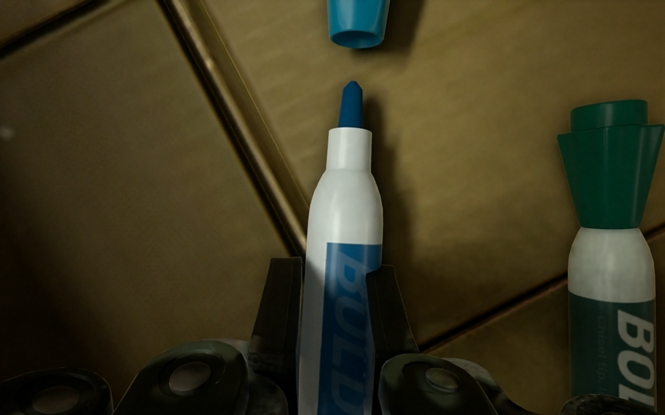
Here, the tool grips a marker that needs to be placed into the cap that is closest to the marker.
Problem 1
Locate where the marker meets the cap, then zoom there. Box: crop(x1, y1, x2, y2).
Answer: crop(210, 0, 480, 270)
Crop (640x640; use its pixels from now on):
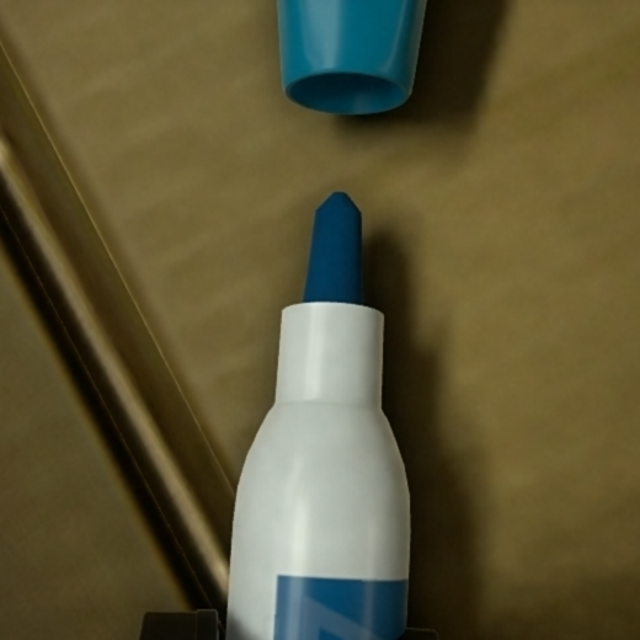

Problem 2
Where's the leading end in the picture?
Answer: (339, 194)

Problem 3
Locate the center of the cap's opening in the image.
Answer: (346, 94)

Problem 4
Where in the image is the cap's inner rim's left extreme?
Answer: (289, 92)

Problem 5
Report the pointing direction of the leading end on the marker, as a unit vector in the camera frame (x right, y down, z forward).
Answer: [0.05, -1.00, 0.03]

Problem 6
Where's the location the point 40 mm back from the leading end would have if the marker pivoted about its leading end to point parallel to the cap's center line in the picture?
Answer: (319, 593)

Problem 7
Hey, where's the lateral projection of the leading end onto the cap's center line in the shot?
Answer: (342, 188)

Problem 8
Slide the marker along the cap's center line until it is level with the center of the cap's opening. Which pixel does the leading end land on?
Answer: (343, 102)

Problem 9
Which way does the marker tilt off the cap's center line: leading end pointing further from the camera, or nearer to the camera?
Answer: Further

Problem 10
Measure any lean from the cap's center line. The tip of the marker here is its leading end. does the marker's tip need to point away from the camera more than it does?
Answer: no

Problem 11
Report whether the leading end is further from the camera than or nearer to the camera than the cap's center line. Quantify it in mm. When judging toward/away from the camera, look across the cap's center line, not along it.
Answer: Further, 2.3 mm

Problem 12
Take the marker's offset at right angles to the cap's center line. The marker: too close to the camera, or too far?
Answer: Too far
